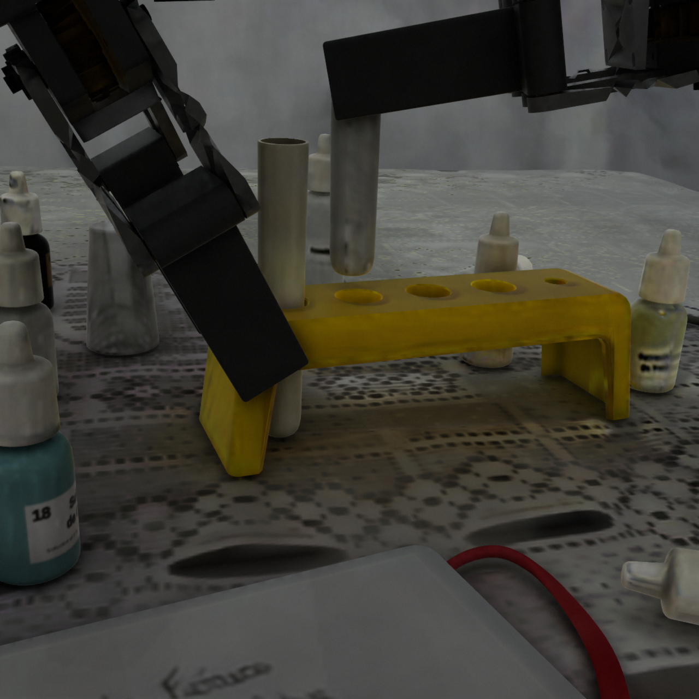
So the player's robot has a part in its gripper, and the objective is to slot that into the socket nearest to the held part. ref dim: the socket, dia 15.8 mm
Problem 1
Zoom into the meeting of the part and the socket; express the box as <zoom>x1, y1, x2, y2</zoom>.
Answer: <zoom>190, 60, 460, 330</zoom>
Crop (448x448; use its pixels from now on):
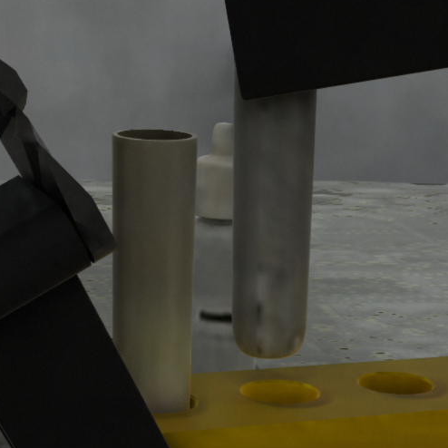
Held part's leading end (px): (268,353)
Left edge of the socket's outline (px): (241,389)
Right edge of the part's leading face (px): (299,354)
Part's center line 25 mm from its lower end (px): (271,235)
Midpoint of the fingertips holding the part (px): (257,29)
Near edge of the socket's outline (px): (279,402)
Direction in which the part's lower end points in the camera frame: [-0.02, 0.94, 0.35]
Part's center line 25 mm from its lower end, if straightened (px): (274,236)
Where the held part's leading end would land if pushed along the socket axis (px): (267,381)
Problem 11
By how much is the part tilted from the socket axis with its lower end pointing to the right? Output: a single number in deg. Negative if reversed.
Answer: +1
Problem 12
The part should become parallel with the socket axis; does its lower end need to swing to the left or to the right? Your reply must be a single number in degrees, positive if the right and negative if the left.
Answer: -1
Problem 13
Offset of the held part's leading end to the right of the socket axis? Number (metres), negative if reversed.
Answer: -0.0028
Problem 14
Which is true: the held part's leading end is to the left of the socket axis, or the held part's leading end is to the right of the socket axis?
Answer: Left
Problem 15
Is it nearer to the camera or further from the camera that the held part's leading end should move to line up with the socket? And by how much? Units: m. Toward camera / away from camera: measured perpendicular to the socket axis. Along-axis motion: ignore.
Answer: 0.0064 m nearer
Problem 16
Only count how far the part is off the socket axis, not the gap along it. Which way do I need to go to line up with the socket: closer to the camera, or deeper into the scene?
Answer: Closer to the camera.
